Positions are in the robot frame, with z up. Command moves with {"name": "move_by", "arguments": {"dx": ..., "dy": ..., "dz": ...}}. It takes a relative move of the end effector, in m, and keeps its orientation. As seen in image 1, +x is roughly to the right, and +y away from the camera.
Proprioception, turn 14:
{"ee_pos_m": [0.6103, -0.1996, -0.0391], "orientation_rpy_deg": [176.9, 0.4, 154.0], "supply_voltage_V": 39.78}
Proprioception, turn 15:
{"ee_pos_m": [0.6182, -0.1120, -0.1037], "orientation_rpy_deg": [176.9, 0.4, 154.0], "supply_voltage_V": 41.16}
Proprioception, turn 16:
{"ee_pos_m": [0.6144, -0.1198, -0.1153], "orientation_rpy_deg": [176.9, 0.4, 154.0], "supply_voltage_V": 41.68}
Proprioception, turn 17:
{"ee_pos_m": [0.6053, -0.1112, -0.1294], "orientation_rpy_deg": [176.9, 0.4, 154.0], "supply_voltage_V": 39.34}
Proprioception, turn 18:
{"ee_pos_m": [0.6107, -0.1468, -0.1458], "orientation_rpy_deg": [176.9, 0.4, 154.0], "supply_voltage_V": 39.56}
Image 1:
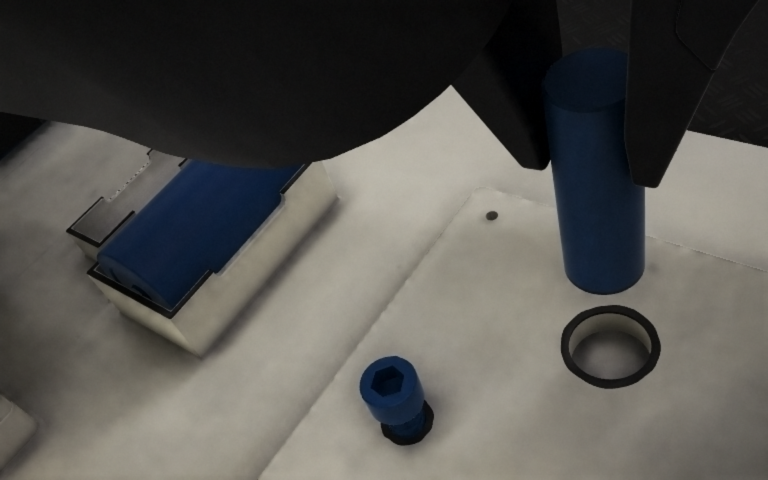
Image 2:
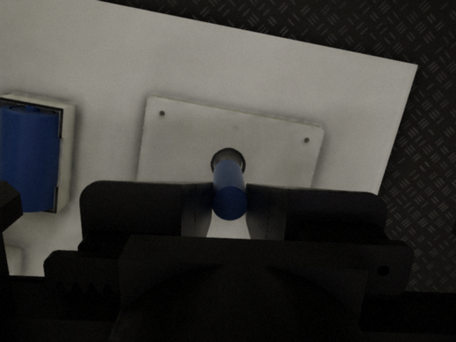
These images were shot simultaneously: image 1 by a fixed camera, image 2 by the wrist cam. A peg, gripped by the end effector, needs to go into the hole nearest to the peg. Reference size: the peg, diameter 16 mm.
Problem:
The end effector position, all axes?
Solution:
[0.6107, -0.1468, -0.1458]
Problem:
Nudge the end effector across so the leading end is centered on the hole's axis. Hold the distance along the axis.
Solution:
{"name": "move_by", "arguments": {"dx": -0.0005, "dy": -0.0025, "dz": 0.0000}}
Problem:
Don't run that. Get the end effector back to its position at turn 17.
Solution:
{"name": "move_by", "arguments": {"dx": -0.0054, "dy": 0.0356, "dz": 0.0164}}
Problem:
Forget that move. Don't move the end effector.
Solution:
{"name": "move_by", "arguments": {"dx": 0.0000, "dy": 0.0000, "dz": 0.0000}}
